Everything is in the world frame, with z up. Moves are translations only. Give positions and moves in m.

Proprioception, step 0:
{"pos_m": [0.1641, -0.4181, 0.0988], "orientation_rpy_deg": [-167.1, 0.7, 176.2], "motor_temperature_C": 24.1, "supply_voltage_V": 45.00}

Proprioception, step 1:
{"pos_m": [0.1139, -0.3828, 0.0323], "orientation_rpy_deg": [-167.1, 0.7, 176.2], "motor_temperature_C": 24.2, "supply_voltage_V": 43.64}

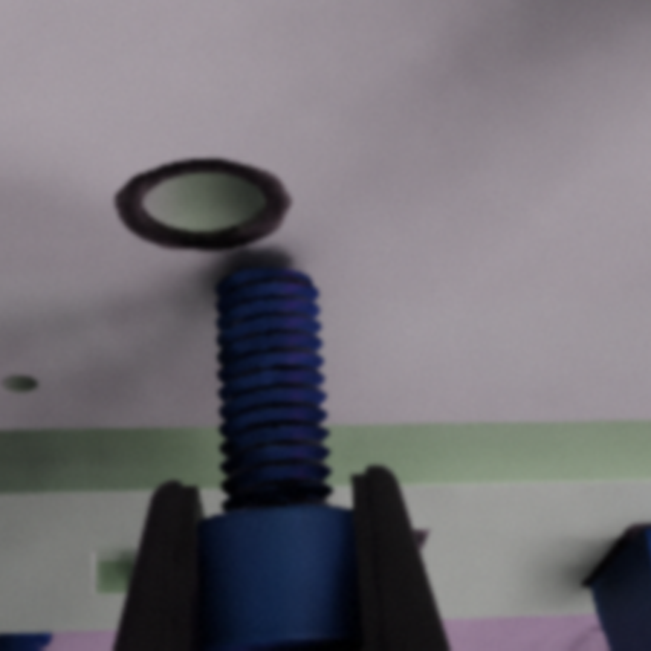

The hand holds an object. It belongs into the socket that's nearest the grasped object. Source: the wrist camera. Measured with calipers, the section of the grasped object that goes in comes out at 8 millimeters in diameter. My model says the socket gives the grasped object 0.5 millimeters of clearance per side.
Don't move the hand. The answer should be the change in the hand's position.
[0.0000, 0.0000, 0.0000]

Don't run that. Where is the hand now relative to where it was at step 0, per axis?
[-0.0502, 0.0353, -0.0665]

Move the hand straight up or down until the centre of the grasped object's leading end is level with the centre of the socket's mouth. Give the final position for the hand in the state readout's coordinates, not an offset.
[0.1139, -0.3828, 0.0305]
